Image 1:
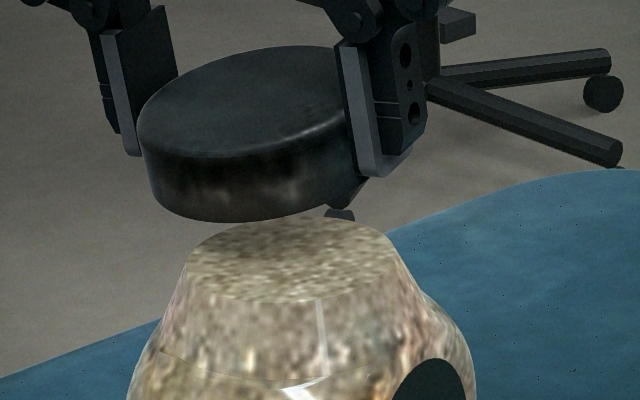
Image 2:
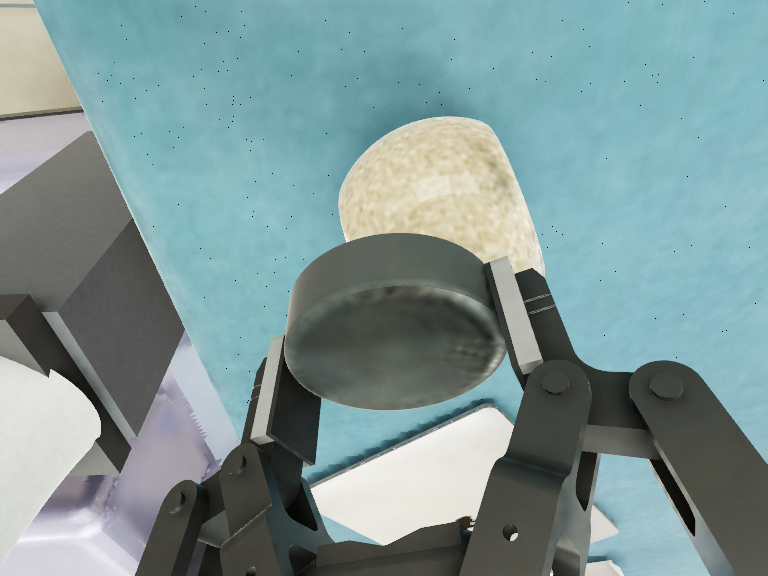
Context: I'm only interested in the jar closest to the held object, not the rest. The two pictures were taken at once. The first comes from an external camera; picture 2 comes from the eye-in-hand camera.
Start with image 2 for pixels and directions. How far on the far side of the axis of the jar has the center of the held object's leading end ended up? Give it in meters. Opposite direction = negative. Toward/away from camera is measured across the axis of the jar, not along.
-0.017
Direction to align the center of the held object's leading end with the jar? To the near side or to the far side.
Far side
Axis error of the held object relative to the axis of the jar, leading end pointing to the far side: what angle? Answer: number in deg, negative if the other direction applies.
-9.0
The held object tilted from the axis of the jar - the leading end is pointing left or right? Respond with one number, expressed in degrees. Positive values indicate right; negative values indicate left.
0.9
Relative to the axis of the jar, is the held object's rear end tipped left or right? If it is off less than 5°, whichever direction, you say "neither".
neither
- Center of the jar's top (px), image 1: (290, 257)
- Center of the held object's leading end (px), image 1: (270, 161)
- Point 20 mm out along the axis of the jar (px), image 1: (284, 185)
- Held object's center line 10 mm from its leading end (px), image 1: (263, 128)
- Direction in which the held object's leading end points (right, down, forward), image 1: [0.18, 0.86, 0.47]
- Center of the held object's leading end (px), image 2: (393, 309)
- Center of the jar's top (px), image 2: (460, 304)
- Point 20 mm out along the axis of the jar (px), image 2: (471, 344)
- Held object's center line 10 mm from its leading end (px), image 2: (395, 335)
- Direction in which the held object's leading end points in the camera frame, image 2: [-0.05, -0.74, 0.67]
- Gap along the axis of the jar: 0.016 m
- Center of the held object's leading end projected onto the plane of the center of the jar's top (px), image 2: (391, 279)
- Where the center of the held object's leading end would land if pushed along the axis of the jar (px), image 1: (274, 215)
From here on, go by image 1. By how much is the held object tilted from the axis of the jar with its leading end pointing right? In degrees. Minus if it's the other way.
7.2
